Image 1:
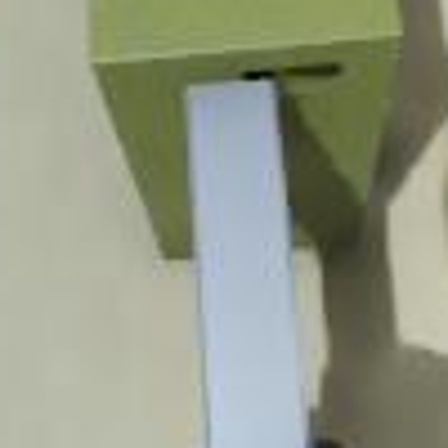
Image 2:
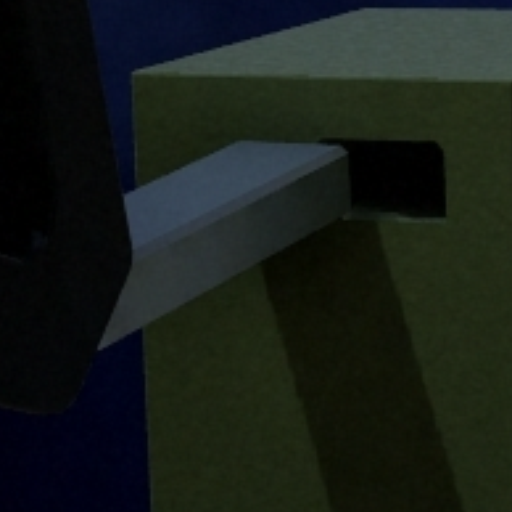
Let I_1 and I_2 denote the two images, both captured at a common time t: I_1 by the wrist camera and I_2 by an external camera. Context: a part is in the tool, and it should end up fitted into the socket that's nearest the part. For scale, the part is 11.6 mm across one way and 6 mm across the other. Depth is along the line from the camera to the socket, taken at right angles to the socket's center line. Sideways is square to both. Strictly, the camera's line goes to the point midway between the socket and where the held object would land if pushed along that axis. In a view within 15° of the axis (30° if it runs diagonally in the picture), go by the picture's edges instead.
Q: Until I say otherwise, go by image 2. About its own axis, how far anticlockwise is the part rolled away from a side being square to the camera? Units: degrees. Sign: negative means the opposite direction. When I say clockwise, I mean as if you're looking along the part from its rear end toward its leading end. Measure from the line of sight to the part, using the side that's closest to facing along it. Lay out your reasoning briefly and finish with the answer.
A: Across its leading end, its midline runs from (289, 143) to (293, 208)
Square to the camera, that would run from (276, 145) to (306, 205)
So it's rolled about 26° clockwise
Final answer: -26
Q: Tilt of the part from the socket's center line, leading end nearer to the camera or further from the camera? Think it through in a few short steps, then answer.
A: If it were straight, the part would be seen about 28° from end-on
It's seen about 30° from end-on
Its rear end leans 30 - 28 = 2° further from the camera, so its leading end points nearer to the camera
Final answer: Nearer
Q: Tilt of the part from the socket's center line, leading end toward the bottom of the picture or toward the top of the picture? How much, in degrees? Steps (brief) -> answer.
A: Leading end at (291, 175)
20 mm back along its center line: (187, 228)
If it were straight, that would be at (187, 214)
The difference has a component of 13.1 px toward the bottom of the picture
At about 11.86 px/mm, that's 13.1 / 11.86 = 1.1 mm
Its rear end leans asin(1.1 / 20) = 3° that way, so its leading end points toward the top of the picture
Final answer: Up, 3 degrees
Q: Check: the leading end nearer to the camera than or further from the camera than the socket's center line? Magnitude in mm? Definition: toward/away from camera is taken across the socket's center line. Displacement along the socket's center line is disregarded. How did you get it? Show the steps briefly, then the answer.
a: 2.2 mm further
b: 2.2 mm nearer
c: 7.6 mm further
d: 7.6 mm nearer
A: Image 2: leading end at (291, 175), socket at (379, 180)
Image 1: leading end at (230, 92), socket at (292, 81)
Let g be the gap along the axis, d the offset away from image 2's camera, and s the offset downward in image 2
s ≈ -3.2 mm
In image 2 it looks 7.2 mm out along the axis: 0.44 g + 0.9 d + 0.01 s = 7.2
In image 1 it looks 0.4 mm out along the axis: 0.88 g + 0.14 d + 0.45 s = 0.4
Solving: g = 0.9 mm, d = 7.6 mm
Final answer: c
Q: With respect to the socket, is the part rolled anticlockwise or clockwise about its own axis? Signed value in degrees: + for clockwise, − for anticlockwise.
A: 1
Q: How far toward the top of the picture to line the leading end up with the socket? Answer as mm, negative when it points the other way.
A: -3.2
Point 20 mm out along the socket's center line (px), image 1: (309, 224)
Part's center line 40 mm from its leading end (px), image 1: (255, 408)
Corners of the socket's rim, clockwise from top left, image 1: (242, 72), (343, 62), (340, 89), (244, 98)
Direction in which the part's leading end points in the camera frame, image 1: [-0.07, -0.92, 0.38]
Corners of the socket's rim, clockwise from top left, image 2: (312, 138), (443, 141), (446, 223), (316, 218)
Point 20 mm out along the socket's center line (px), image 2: (280, 219)
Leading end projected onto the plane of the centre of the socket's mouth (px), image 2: (296, 173)
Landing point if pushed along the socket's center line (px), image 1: (229, 85)
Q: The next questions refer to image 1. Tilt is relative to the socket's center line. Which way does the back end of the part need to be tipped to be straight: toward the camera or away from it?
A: The back end needs to be tipped toward the camera.
